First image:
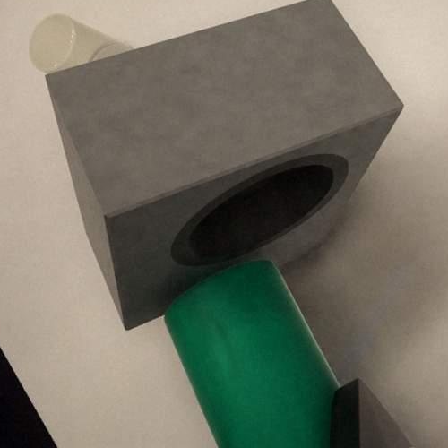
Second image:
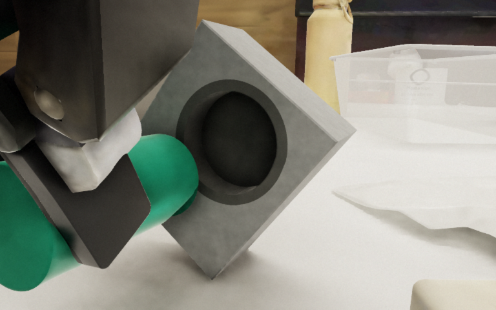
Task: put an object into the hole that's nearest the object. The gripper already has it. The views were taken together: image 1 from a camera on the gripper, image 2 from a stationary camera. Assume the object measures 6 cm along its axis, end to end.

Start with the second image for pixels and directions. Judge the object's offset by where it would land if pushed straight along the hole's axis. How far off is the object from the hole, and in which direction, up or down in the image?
3.7 mm down
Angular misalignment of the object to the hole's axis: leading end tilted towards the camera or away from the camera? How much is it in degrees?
1 degree away
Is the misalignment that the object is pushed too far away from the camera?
Yes
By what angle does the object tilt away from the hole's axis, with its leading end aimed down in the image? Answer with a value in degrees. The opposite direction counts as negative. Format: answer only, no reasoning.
1
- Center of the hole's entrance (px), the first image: (262, 214)
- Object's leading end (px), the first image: (219, 290)
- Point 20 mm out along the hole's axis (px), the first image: (304, 294)
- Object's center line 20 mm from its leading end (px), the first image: (255, 365)
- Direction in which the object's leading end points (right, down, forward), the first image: [-0.44, -0.81, 0.39]
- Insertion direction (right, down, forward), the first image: [-0.44, -0.82, 0.37]
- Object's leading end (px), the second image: (163, 175)
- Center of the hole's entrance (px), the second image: (227, 144)
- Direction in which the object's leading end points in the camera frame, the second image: [0.42, -0.15, 0.89]
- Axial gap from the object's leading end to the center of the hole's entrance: 5.5 mm
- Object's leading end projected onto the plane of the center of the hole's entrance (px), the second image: (172, 172)
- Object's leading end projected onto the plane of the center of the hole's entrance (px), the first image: (210, 271)
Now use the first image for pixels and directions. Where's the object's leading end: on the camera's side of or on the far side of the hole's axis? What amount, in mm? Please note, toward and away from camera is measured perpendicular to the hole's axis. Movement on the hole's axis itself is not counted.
21.1 mm to the far side
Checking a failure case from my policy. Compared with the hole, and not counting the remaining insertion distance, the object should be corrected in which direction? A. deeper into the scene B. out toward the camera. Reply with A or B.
B
